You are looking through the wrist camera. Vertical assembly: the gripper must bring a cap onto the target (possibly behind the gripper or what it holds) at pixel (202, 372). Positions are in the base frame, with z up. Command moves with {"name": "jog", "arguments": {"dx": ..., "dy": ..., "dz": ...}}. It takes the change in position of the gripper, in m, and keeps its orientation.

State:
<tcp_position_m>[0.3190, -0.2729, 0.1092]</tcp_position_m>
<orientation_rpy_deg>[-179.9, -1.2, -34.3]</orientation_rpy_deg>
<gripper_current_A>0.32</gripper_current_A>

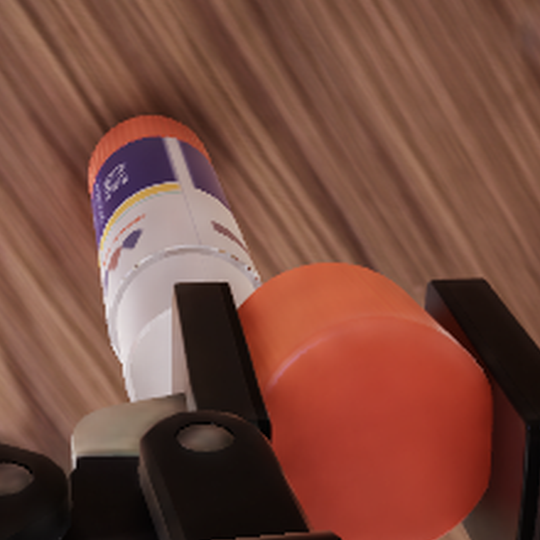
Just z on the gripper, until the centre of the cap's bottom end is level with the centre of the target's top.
{"name": "jog", "arguments": {"dx": 0.0000, "dy": 0.0000, "dz": -0.0378}}

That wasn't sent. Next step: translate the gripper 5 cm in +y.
{"name": "jog", "arguments": {"dx": 0.0000, "dy": 0.0500, "dz": 0.0000}}

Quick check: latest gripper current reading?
0.32 A
